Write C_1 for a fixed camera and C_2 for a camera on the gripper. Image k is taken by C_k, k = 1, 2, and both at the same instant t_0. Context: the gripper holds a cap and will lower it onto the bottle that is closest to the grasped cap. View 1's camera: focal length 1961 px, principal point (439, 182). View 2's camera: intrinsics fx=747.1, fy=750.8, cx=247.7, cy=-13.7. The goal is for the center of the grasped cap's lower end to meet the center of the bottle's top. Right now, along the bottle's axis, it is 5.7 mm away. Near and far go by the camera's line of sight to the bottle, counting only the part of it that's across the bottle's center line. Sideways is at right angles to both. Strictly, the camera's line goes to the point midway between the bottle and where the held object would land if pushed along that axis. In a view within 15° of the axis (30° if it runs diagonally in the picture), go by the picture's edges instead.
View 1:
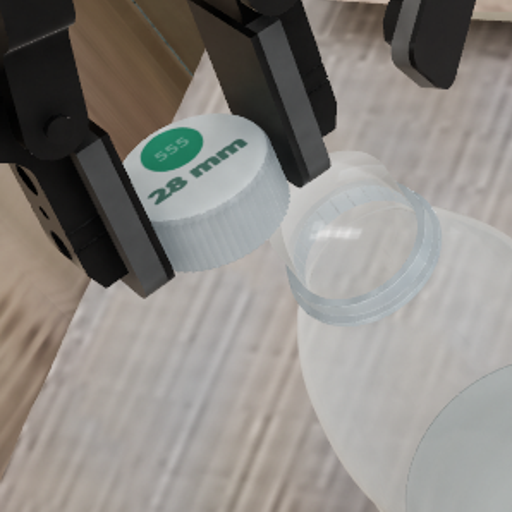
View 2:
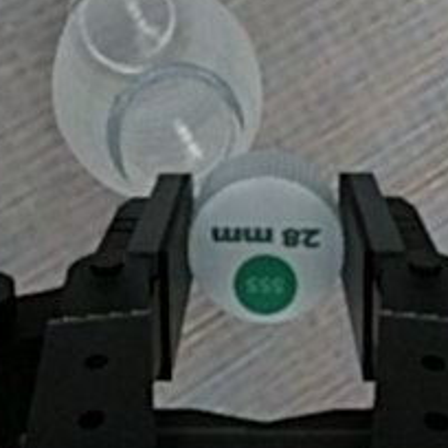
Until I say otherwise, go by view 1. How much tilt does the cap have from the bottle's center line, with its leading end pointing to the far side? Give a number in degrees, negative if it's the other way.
-6
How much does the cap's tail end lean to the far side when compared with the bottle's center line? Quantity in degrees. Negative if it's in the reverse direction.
6
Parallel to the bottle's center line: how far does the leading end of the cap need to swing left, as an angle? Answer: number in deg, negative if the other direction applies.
-12
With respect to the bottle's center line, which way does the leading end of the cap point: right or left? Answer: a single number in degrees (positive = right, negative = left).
-12
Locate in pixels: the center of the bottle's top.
(328, 206)
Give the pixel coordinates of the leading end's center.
(212, 215)
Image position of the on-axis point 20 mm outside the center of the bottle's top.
(283, 145)
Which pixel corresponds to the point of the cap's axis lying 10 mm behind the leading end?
(195, 176)
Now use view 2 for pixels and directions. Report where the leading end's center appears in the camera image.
(265, 220)
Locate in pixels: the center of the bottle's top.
(184, 150)
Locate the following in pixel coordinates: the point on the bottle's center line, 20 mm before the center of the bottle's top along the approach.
(197, 179)
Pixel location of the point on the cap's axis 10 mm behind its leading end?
(265, 242)
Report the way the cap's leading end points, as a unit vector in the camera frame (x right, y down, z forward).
[0.02, -0.11, 0.99]
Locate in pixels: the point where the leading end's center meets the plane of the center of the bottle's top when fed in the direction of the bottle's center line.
(259, 211)
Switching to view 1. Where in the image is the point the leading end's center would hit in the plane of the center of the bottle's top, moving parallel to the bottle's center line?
(226, 231)
